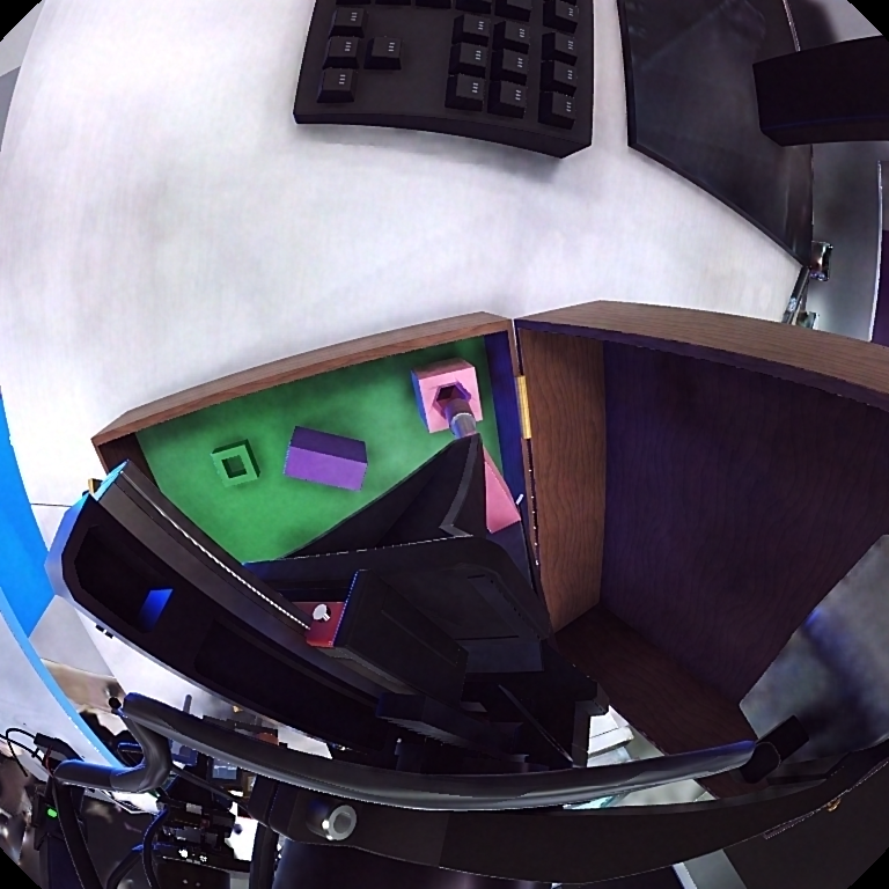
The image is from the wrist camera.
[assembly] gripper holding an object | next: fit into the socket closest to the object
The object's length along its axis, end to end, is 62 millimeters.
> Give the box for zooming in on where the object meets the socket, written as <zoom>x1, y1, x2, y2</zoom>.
<zoom>420, 350, 540, 470</zoom>
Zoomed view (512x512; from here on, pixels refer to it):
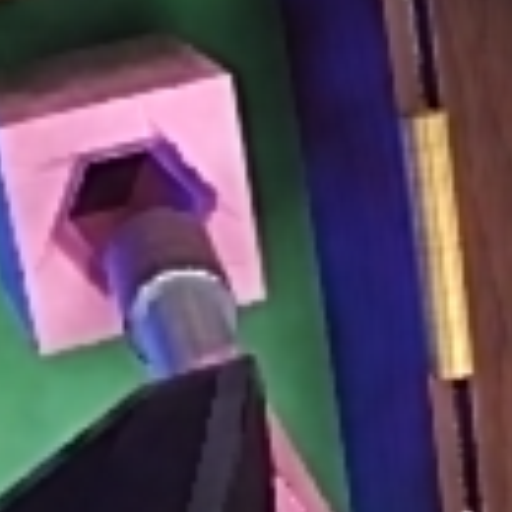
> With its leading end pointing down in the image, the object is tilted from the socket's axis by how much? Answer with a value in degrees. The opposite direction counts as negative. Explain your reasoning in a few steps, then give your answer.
Leading end at (159, 255)
20 mm back along its center line: (194, 354)
If it were straight, that would be at (212, 319)
The difference has a component of 34.9 px down in the image
At about 9.91 px/mm, that's 34.9 / 9.91 = 3.5 mm
Its rear end leans asin(3.5 / 20) = 10° that way, so its leading end points up in the image
Answer: -10
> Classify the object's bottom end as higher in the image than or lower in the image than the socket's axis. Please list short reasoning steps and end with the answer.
Leading end at (159, 255), socket at (133, 216)
Gap along the axis ≈ 5.4 mm
Pushed straight in, it lands at (146, 240)
Its miss has a component of 24.5 px down in the image
Scale that way ≈ 8.93 px/mm
Offset = 24.5 / 8.93 = 2.7 mm
Answer: lower
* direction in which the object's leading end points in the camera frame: [-0.14, -0.54, 0.83]
